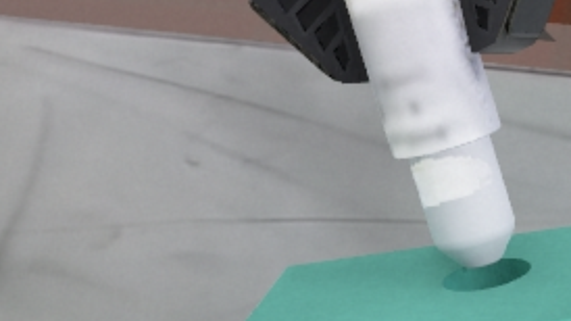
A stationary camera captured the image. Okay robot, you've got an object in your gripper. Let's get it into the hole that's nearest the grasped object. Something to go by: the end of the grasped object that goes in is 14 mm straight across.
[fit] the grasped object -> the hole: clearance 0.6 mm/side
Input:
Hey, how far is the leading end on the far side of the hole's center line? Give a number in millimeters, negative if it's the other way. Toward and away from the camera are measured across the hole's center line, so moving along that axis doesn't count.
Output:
0.3
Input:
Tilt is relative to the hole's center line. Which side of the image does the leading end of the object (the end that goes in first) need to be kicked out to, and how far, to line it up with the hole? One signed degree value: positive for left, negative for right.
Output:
4°
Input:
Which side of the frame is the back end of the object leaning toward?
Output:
Left
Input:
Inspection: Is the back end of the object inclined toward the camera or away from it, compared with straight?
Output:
The back end is inclined 7° away from the camera.
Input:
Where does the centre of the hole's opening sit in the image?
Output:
[486, 274]
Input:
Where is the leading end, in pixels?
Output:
[484, 263]
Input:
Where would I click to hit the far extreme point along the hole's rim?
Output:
[483, 261]
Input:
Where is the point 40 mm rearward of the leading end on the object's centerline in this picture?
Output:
[414, 34]
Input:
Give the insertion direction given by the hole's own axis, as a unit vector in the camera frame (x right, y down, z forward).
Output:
[0.24, 0.95, 0.20]
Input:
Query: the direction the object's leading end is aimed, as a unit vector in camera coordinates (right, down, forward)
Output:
[0.30, 0.95, 0.08]
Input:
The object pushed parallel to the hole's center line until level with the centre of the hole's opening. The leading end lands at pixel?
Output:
[486, 274]
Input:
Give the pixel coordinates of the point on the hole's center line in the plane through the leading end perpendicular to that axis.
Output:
[483, 263]
